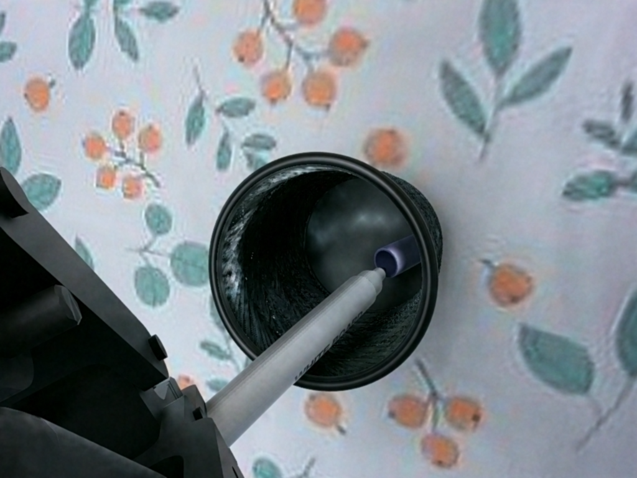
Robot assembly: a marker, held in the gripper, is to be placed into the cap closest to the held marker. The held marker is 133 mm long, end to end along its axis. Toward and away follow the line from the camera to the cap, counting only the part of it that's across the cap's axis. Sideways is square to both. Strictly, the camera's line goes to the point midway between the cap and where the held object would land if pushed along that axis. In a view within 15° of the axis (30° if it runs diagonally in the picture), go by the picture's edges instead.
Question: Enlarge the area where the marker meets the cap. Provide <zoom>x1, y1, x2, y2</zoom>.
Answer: <zoom>330, 230, 430, 330</zoom>
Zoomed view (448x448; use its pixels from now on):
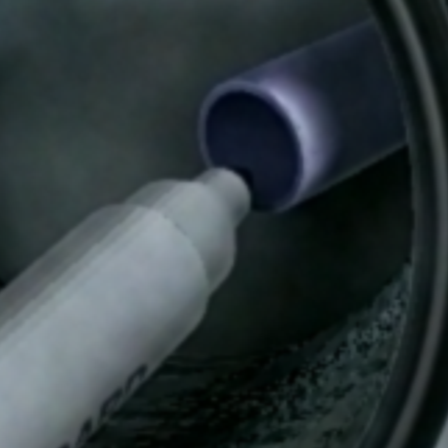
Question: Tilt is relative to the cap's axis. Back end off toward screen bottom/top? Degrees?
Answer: Toward screen bottom, 9°
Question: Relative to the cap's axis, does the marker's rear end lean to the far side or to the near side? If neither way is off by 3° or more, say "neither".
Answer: Near side
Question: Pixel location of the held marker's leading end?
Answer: [246, 174]
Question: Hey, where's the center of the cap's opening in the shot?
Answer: [250, 147]
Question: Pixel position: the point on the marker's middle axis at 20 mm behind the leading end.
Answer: [166, 248]
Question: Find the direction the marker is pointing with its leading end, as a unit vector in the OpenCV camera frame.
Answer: [0.53, -0.33, 0.78]
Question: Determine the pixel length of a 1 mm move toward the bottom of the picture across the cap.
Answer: 8.9
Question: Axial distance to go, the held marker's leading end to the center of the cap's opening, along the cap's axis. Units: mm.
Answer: 3.0 mm
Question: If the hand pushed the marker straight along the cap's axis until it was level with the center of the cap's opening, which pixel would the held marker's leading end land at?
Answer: [263, 165]
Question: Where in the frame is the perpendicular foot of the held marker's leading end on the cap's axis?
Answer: [233, 156]
